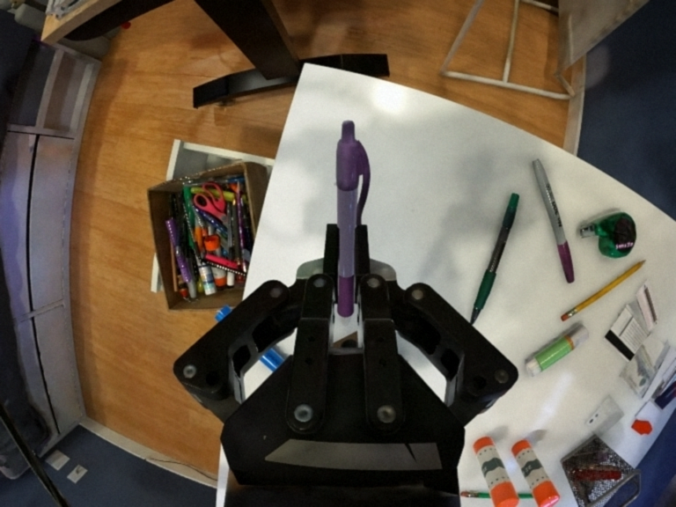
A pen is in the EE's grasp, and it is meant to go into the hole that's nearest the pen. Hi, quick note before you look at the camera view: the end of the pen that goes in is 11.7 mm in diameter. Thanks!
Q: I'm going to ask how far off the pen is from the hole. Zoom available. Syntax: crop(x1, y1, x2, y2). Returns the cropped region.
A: crop(300, 280, 400, 380)
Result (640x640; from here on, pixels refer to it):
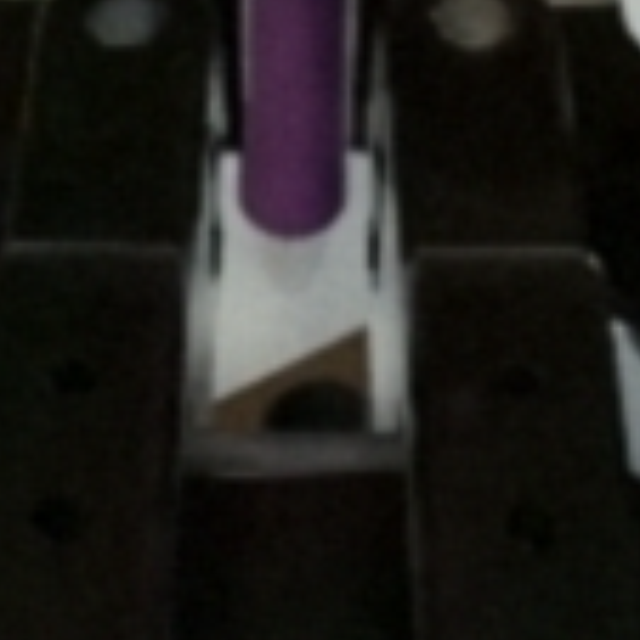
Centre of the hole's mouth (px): [317, 420]
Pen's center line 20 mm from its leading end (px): [292, 170]
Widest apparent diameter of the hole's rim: 102 px
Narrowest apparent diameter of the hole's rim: 77 px
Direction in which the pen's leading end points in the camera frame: [0.01, 0.75, 0.67]
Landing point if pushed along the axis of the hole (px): [313, 437]
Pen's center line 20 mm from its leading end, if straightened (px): [271, 153]
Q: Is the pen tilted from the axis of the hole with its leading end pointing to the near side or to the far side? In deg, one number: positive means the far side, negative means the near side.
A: +7.7
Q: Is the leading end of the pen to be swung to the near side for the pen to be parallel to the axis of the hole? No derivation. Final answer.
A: Yes
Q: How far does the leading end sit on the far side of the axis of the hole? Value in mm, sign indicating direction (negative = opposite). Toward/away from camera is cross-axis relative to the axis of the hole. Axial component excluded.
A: -2.6
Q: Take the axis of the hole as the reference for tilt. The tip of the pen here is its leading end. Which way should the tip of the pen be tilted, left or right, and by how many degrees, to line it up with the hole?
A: Right, 5.5 degrees
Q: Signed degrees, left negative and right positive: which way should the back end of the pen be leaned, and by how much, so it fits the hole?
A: -5.5°
